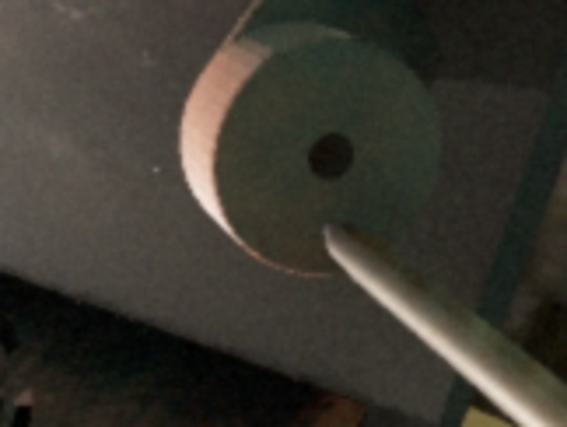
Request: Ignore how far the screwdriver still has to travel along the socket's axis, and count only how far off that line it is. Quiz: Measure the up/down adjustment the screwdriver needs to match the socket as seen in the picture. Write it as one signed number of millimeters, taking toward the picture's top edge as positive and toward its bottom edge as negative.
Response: +8 mm
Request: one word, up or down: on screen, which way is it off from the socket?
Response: down
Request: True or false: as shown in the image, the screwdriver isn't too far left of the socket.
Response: False
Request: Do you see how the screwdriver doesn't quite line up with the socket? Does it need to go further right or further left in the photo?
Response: It needs to go further right.
